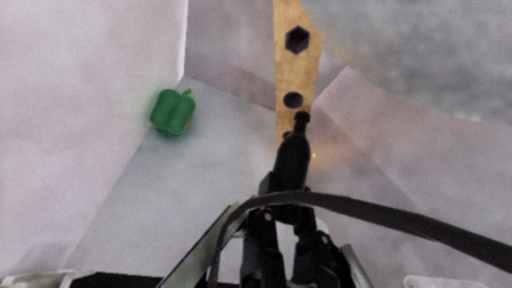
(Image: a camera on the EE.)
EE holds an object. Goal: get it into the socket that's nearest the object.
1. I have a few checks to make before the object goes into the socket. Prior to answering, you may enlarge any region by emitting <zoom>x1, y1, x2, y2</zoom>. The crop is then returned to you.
<zoom>250, 50, 360, 160</zoom>
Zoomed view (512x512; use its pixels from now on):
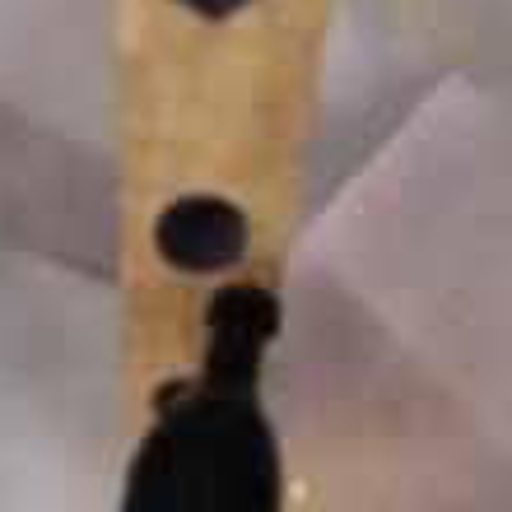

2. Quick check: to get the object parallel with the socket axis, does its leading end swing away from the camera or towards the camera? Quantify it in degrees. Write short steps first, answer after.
If it were straight, the object would be seen about 40° from end-on
It's seen about 54° from end-on
Its tail end leans 54 - 40 = 14° away from the camera, so its leading end points towards the camera
Answer: 14° away

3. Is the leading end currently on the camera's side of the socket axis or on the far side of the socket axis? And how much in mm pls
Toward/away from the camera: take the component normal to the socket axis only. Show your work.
Leading end at (244, 304), socket at (200, 235)
Gap along the axis ≈ 13.0 mm
Pushed straight in, it lands at (248, 269)
Its miss has a component of 30.3 px away from the camera
Scale that way ≈ 3.5 px/mm
Offset = 30.3 / 3.5 = 8.7 mm
Answer: 8.7 mm to the far side

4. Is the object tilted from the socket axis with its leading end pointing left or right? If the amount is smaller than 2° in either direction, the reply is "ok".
Right
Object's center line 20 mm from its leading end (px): (227, 378)
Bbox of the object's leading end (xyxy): [207, 281, 283, 326]
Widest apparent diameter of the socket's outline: 87 px
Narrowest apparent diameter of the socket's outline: 72 px
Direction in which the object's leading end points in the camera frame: [0.29, -0.88, 0.38]
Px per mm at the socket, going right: 4.3
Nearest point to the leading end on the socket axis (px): (194, 269)
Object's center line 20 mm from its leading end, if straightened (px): (238, 365)
